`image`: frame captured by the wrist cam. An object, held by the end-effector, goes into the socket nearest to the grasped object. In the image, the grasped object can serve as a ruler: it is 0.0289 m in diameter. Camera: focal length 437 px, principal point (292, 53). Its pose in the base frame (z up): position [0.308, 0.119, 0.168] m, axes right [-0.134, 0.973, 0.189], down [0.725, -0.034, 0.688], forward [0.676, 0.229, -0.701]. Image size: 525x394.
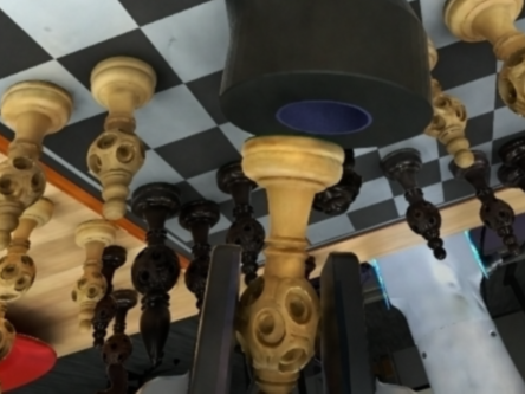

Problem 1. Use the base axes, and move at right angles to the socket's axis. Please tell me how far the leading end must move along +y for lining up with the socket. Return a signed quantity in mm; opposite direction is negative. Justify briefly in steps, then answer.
Move right ≈ 8.8 mm, along [-0.12, 0.96, 0.27]
Move farther from the camera ≈ 22.1 mm, along [0.94, 0.20, -0.28]
y: 8.8 × 0.96 + 22.1 × 0.2 = 12.9 mm
=> 12.9

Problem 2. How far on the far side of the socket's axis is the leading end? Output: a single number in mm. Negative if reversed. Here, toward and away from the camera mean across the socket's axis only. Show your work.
Leading end at (293, 146), socket at (323, 118)
Gap along the axis ≈ 17.0 mm
Pushed straight in, it lands at (297, 91)
Its miss has a component of 25.3 px closer to the camera
Scale that way ≈ 1.14 px/mm
Offset = 25.3 / 1.14 = 22.2 mm
=> -22.2

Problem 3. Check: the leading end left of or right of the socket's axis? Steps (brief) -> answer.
Leading end at (293, 146), socket at (323, 118)
Gap along the axis ≈ 17.0 mm
Pushed straight in, it lands at (297, 91)
Its miss has a component of 27.1 px left
Scale that way ≈ 3.07 px/mm
Offset = 27.1 / 3.07 = 8.8 mm
=> Left

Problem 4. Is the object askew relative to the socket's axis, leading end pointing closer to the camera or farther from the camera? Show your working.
If it were straight, the object would be seen about 74° from end-on
It's seen about 77° from end-on
Its tail end leans 77 - 74 = 3° farther from the camera, so its leading end points closer to the camera
=> Closer

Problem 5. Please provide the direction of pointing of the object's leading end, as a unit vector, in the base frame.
[-0.37, 0.19, -0.91]

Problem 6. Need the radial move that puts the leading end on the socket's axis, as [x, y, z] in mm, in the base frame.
[19.6, 12.9, -3.9]

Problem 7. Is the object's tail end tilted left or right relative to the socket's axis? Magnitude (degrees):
1° right
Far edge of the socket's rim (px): (321, 132)
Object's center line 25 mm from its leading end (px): (287, 241)
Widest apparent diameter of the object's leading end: 101 px
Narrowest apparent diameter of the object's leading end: 24 px
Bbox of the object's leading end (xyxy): [243, 132, 344, 157]
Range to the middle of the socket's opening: 15.4 cm
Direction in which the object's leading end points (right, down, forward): [0.07, -0.90, 0.43]
